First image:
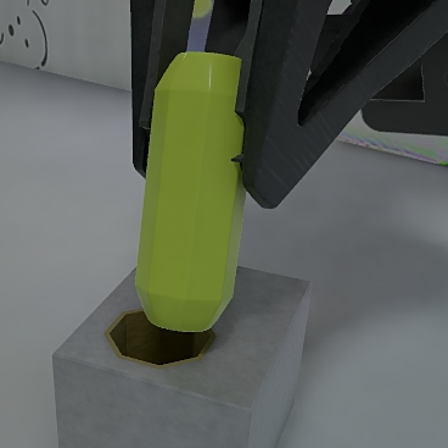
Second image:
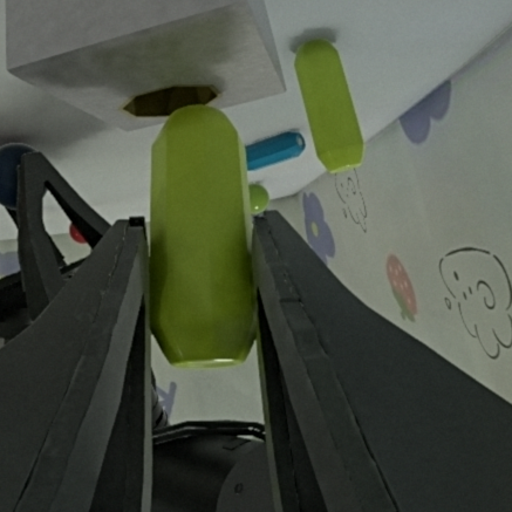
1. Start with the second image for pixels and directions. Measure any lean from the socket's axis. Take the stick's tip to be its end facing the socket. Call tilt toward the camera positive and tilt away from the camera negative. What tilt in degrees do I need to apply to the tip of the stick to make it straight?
+19°
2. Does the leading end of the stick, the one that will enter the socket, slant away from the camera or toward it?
away
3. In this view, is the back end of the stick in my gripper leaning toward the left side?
Yes
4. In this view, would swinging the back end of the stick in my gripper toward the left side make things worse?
Yes
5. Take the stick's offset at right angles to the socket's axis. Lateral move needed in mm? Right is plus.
-5.2 mm
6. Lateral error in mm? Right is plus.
5.2 mm
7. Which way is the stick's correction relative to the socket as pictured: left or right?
Left
